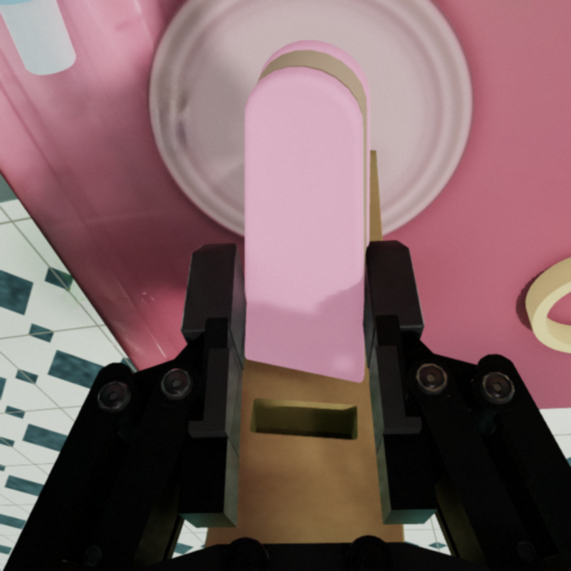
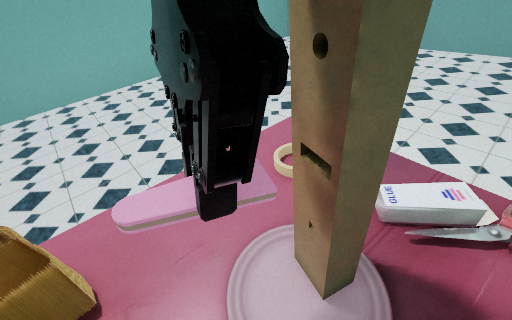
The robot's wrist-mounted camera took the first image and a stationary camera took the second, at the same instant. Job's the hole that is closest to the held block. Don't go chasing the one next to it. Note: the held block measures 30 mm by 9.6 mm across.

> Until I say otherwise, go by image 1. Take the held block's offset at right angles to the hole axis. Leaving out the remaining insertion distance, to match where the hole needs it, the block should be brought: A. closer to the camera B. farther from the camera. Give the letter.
B
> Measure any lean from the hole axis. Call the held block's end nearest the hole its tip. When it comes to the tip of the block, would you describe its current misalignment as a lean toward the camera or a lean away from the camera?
Away
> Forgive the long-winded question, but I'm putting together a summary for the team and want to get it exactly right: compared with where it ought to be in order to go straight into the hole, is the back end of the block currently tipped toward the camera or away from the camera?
Toward
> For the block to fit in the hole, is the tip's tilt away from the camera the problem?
Yes
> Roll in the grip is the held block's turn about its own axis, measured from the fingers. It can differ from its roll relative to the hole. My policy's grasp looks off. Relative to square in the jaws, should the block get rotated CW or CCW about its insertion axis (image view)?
CCW
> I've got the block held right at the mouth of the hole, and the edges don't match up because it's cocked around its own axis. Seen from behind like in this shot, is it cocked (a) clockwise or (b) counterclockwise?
a
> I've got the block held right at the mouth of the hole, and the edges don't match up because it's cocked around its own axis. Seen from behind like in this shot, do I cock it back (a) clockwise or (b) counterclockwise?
b
